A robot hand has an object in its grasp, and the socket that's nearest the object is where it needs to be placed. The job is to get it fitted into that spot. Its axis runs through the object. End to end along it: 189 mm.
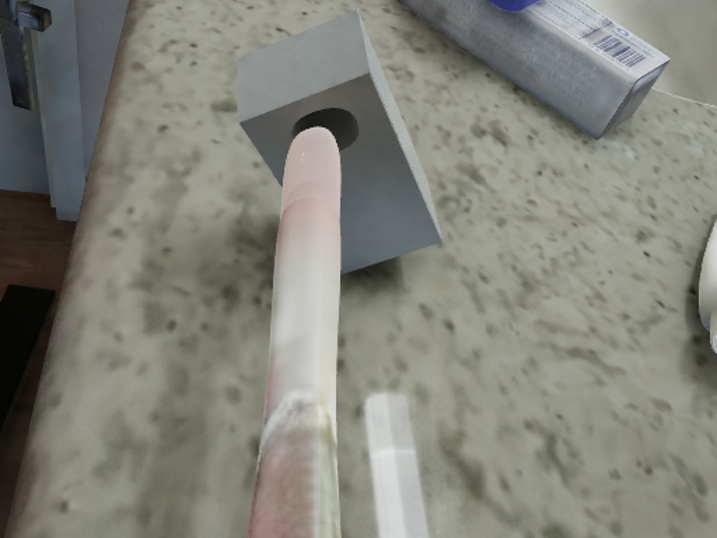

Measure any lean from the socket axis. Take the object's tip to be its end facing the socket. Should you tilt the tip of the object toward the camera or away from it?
toward
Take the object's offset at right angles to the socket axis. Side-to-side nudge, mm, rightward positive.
2.5 mm
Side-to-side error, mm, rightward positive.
-2.5 mm
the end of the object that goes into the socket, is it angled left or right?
right
